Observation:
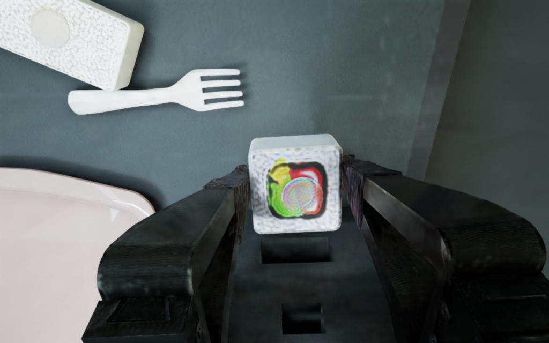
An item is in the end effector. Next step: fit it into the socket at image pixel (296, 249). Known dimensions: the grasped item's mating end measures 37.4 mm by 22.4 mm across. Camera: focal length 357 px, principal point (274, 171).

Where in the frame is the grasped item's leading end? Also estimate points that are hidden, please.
(296, 222)

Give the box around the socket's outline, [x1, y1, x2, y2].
[258, 236, 336, 263]

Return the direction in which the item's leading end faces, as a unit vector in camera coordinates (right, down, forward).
[0.04, 0.95, 0.31]

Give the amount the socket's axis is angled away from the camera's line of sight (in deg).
57°

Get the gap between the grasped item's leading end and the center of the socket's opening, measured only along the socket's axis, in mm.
26.3 mm

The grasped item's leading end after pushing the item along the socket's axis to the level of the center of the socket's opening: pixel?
(296, 271)

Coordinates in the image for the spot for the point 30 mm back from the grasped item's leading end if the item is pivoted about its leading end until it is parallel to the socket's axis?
(295, 160)

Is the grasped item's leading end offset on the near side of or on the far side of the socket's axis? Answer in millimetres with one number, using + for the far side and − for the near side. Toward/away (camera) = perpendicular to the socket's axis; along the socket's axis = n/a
-18.2

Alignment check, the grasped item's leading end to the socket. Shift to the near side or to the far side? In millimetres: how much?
far side, 18.2 mm

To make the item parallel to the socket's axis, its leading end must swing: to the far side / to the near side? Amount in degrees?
far side, 3°

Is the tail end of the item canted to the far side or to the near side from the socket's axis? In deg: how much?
far side, 3°
